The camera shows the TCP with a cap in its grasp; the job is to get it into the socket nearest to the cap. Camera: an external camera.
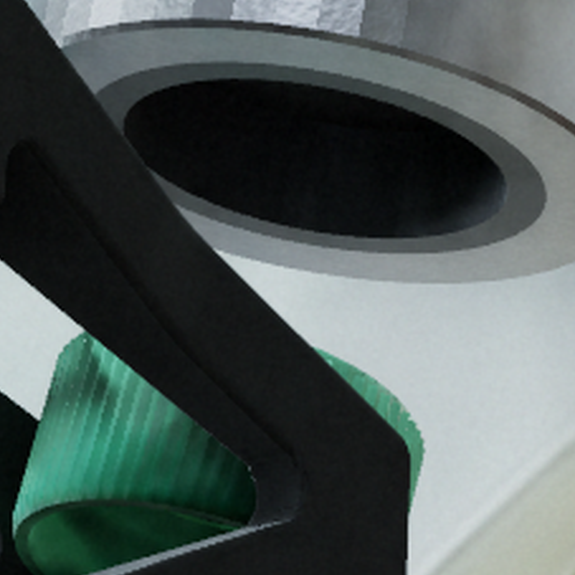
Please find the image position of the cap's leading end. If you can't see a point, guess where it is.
(243, 397)

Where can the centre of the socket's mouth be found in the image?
(315, 160)

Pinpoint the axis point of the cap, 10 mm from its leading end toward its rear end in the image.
(214, 505)

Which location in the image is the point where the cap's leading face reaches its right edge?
(427, 444)

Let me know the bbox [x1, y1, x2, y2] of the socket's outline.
[124, 78, 506, 238]

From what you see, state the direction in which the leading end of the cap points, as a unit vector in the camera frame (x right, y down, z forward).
[0.22, -0.88, 0.43]

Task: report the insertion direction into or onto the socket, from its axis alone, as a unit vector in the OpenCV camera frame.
[0.17, -0.91, 0.37]

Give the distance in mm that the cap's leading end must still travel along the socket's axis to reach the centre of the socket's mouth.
22.9 mm

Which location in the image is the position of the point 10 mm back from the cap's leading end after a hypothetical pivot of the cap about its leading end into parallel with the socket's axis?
(221, 509)

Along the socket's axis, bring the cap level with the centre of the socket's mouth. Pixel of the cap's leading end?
(292, 147)

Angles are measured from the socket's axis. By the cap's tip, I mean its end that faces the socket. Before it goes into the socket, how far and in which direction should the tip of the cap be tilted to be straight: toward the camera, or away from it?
3.4° toward the camera

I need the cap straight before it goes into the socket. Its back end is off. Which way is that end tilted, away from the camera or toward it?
Toward the camera.

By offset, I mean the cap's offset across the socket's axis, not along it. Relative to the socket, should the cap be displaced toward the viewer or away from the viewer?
Away from the viewer
